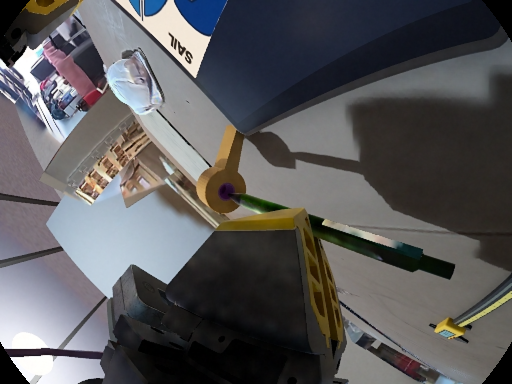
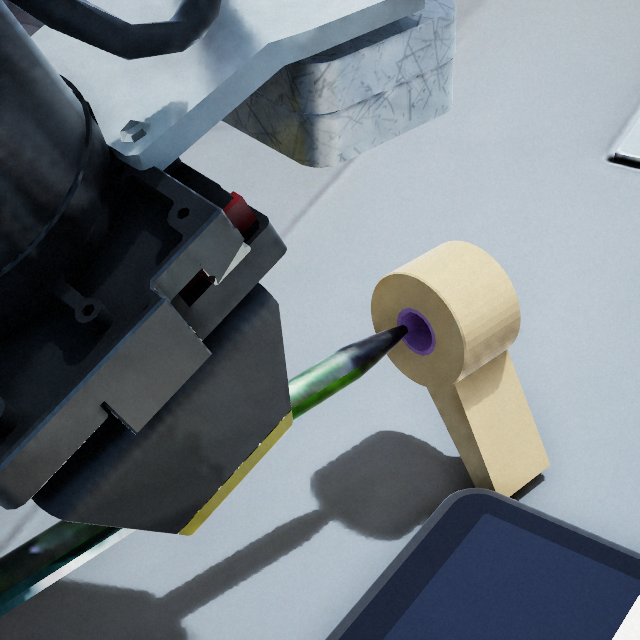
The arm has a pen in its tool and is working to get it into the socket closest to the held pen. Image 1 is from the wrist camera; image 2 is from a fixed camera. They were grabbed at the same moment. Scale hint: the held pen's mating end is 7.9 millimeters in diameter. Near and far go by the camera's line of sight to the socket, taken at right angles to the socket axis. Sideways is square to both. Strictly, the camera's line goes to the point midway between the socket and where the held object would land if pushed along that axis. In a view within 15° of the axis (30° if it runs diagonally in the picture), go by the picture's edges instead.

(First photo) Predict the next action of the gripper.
Tilt the pen's rear end 4 degrees down in the image and 4 degrees closer to the camera, pivoting on its leading end. Shift the pen 2.5 mm closer to the camera. Then guide it straight in.
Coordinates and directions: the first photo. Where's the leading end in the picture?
(228, 194)
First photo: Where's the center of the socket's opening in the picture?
(226, 191)
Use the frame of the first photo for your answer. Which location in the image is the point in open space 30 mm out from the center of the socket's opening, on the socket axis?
(245, 201)
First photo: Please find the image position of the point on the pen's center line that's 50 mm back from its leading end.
(272, 210)
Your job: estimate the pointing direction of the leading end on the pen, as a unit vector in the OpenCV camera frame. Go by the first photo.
[-0.61, -0.17, 0.77]
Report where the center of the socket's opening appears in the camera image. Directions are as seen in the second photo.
(416, 331)
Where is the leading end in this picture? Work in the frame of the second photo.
(407, 327)
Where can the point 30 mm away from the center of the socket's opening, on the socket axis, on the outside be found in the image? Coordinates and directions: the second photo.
(337, 379)
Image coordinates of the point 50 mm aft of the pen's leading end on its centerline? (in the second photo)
(266, 416)
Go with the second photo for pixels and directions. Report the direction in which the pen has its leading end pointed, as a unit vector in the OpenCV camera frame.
[0.76, -0.45, 0.48]
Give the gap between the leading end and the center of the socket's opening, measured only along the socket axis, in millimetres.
0.6 mm
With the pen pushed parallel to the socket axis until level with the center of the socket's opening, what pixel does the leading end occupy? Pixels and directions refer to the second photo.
(408, 326)
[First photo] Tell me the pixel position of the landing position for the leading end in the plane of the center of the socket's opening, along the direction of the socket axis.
(228, 194)
